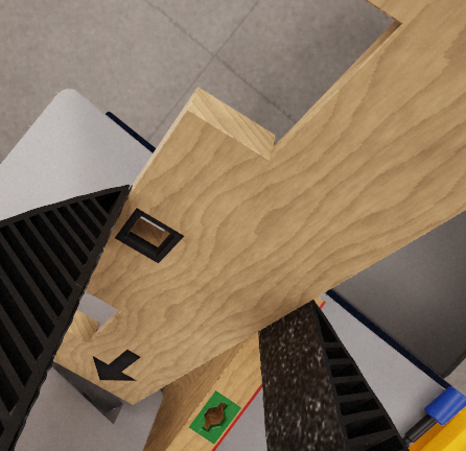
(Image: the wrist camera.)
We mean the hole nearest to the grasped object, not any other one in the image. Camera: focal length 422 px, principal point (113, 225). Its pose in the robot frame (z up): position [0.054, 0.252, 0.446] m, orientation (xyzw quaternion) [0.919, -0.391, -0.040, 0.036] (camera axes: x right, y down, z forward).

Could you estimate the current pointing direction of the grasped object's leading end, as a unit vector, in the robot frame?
[-0.75, -0.13, -0.65]

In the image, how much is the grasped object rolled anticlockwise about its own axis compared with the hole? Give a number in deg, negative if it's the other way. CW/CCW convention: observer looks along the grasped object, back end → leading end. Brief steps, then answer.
Across its leading end, its midline runs from (31, 336) to (136, 394)
Matched to the hole, that would run from (37, 327) to (132, 404)
So it's rolled about 11° anticlockwise
Answer: 11

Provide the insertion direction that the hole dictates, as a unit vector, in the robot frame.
[-0.86, 0.00, -0.51]

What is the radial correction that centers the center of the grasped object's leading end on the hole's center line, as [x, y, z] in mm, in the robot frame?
[-0.1, -0.4, 0.2]

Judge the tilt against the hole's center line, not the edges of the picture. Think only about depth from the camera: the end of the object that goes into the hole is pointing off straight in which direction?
Away from the camera

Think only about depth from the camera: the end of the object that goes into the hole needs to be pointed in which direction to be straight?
Toward the camera
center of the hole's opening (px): (75, 373)
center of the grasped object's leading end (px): (84, 365)
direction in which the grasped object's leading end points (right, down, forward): [-0.39, 0.56, 0.73]
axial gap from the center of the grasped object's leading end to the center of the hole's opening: 11.1 mm
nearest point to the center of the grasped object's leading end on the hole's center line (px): (84, 366)
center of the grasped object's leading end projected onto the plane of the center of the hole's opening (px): (74, 372)
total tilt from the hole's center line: 13°
